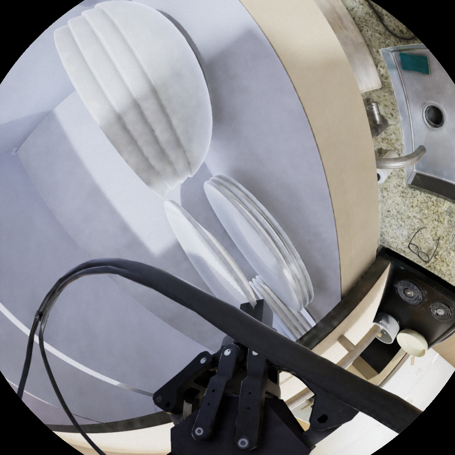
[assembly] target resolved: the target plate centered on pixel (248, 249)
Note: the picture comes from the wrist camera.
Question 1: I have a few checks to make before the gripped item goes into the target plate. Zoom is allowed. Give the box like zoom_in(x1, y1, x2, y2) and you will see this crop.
zoom_in(110, 100, 380, 370)
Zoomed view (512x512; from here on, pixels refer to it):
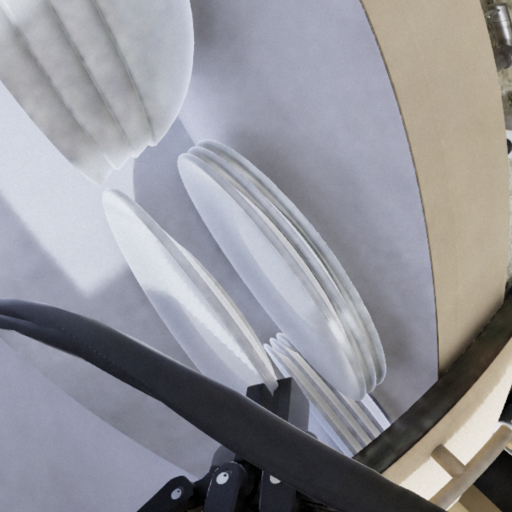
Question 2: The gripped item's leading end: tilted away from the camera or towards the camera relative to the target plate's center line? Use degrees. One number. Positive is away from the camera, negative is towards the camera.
14
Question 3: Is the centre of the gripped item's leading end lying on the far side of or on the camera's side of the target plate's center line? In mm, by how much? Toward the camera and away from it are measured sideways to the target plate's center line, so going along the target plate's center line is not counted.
Hard to tell from this view: probably between 22.0 mm to the camera's side and 1.0 mm to the far side. I'd look again from closer, or from another side.
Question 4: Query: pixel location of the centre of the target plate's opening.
(262, 284)
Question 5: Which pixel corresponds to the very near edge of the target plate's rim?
(286, 266)
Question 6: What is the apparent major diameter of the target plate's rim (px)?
287 px
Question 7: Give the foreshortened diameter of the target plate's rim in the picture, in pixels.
43 px
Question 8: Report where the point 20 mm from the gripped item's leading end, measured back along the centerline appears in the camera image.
(190, 334)
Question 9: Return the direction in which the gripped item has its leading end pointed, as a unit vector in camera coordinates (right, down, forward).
[0.78, -0.52, 0.34]
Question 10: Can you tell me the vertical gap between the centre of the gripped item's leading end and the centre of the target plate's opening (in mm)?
42.7 mm
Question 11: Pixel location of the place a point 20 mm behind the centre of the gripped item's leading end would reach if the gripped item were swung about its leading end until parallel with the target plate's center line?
(190, 334)
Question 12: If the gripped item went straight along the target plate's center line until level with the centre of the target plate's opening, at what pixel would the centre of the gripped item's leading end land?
(263, 281)
